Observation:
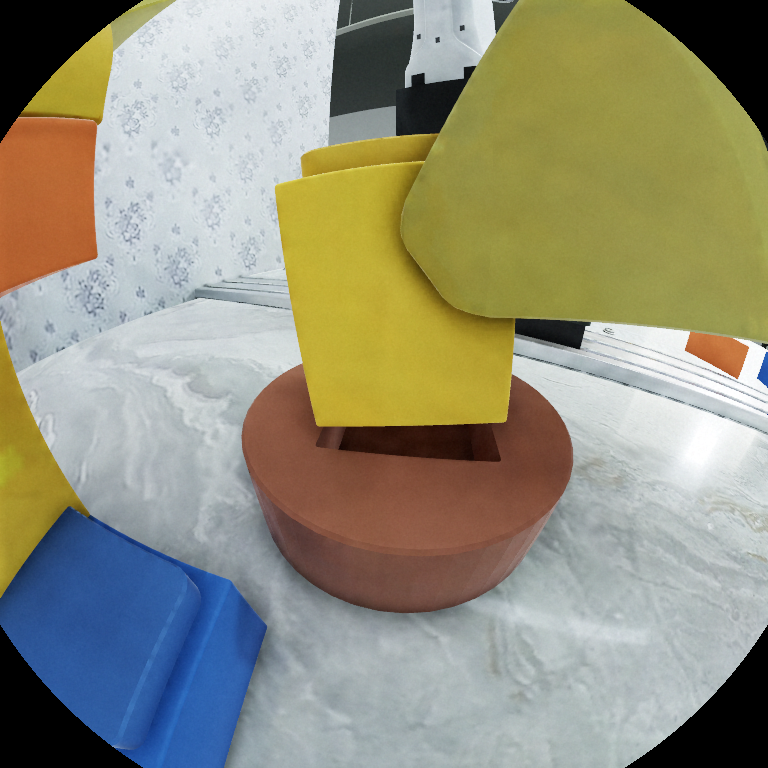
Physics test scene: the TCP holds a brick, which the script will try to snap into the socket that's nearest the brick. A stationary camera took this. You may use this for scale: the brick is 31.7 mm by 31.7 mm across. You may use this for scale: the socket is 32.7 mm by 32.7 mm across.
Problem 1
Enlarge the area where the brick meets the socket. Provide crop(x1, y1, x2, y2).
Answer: crop(180, 120, 630, 570)
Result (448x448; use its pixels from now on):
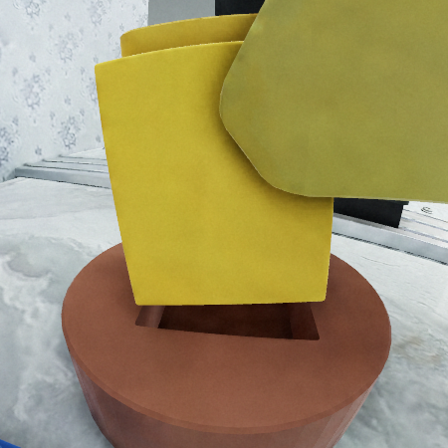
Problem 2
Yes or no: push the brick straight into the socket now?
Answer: No. Tilt the brick's top 7.4° right, pivoting on its leading end. Then guide it straight in.
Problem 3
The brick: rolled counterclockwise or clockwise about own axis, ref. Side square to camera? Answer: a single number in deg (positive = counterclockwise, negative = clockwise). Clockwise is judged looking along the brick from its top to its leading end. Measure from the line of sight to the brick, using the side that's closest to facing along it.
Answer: -3.2
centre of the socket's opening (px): (230, 284)
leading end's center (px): (231, 260)
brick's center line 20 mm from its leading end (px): (225, 162)
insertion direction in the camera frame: [-0.03, 0.88, 0.47]
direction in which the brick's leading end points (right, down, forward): [0.09, 0.89, 0.44]
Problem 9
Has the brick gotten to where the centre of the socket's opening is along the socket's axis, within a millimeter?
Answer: no
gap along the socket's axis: 0.006 m
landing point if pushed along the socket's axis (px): (229, 283)
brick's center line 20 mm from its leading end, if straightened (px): (239, 163)
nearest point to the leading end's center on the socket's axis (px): (232, 261)
